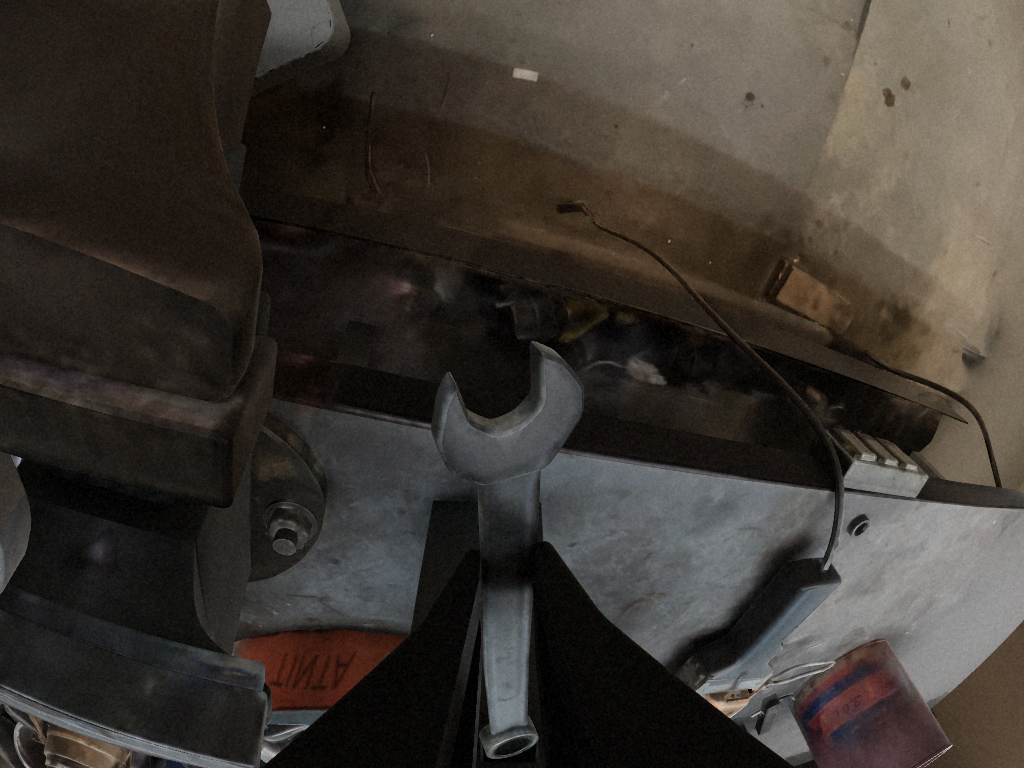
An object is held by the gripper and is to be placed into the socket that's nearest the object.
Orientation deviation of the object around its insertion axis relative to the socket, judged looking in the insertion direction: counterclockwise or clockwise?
counterclockwise
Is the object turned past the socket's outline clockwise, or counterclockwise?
counterclockwise
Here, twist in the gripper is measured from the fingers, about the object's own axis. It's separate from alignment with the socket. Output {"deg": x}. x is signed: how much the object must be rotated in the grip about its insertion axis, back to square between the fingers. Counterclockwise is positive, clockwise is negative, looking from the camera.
{"deg": -19}
